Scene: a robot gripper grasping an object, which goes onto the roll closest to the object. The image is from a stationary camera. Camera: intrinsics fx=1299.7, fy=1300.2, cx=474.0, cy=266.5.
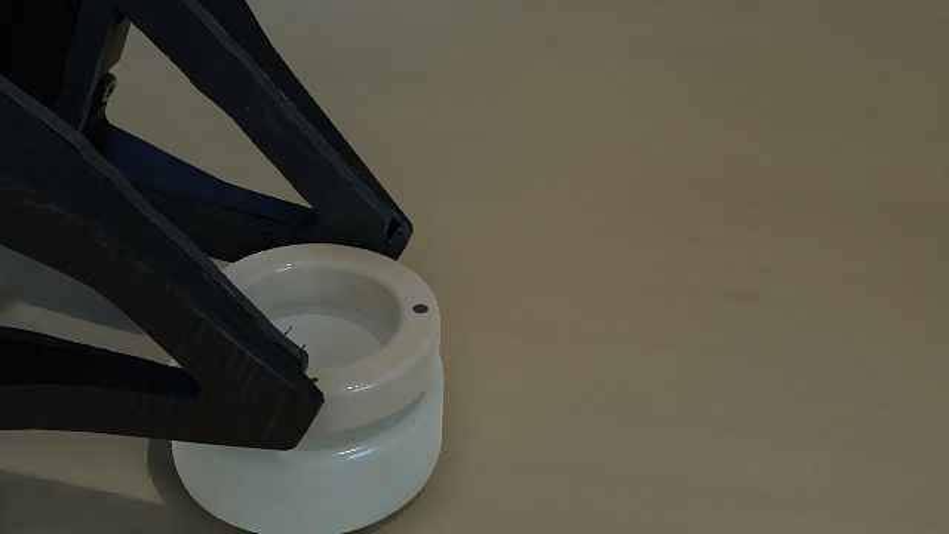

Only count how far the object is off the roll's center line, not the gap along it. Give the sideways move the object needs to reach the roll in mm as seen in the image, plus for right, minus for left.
-2 mm
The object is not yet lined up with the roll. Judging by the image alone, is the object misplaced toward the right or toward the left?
Toward the right
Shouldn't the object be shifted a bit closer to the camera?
No
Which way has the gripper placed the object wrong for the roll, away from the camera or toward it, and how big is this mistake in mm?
Toward the camera, 1 mm.
